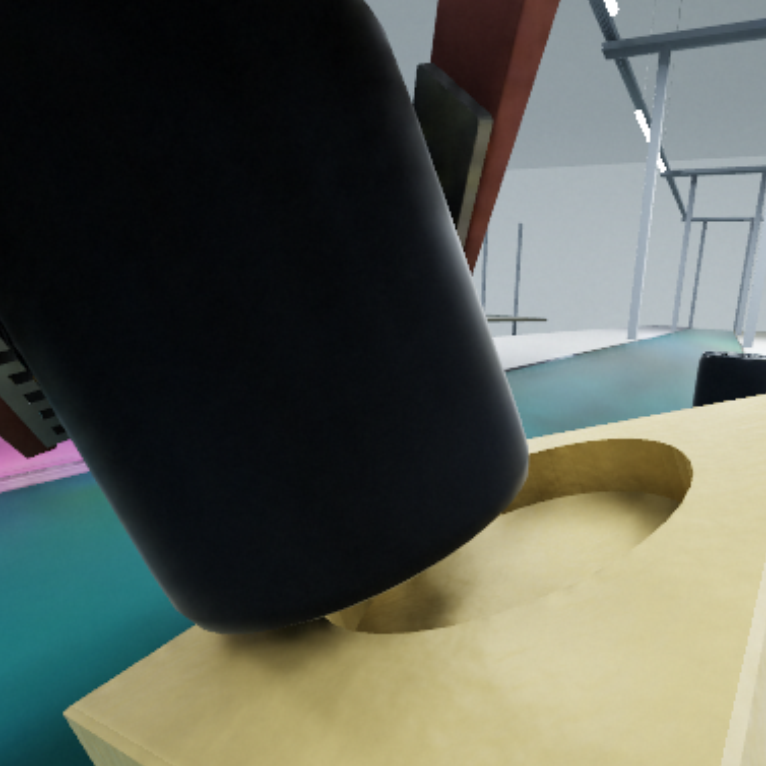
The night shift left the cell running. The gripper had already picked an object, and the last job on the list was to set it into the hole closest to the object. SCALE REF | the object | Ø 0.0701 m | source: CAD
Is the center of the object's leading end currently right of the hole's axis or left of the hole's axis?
left
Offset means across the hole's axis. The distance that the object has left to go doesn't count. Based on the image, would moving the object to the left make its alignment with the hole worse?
Yes
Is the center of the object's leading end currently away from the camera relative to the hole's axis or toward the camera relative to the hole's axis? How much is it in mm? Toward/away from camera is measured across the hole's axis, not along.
away, 10.8 mm
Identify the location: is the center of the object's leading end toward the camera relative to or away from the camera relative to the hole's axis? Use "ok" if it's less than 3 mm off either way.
away
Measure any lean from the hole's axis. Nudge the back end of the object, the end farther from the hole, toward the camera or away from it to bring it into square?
Away from it
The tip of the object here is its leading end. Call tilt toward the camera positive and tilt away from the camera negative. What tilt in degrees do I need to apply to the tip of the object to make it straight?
+4°
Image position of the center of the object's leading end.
(372, 522)
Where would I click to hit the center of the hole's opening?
(500, 511)
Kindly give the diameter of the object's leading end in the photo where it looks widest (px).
366 px
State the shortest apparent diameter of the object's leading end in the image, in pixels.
117 px
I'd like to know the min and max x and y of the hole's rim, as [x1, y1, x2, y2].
[318, 438, 692, 633]
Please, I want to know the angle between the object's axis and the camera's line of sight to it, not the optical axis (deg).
72°
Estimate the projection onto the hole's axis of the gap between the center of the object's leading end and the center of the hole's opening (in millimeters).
4.7 mm
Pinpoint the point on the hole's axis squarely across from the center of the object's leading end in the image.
(491, 488)
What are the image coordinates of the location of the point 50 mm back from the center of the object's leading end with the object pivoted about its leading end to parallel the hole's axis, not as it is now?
(266, 279)
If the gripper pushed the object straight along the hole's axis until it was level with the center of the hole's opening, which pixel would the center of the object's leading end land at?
(381, 543)
